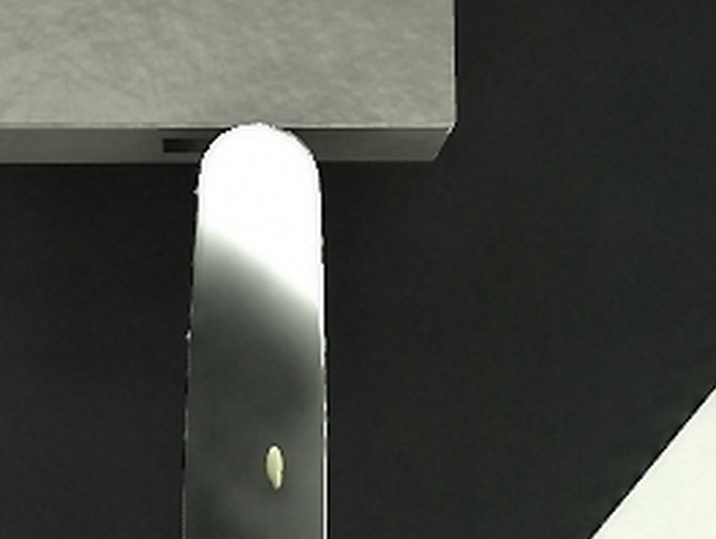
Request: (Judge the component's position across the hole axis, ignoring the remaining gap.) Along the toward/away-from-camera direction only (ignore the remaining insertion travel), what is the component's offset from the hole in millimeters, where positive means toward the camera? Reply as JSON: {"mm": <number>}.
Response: {"mm": 7.9}
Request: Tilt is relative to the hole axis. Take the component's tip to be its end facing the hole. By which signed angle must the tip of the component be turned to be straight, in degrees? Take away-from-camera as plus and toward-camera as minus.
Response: +6°
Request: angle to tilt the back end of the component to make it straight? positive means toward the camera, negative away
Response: +6°
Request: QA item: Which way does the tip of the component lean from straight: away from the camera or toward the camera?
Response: The tip leans 6° toward the camera.
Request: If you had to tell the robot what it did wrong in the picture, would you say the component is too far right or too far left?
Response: I'd say it's too far right.
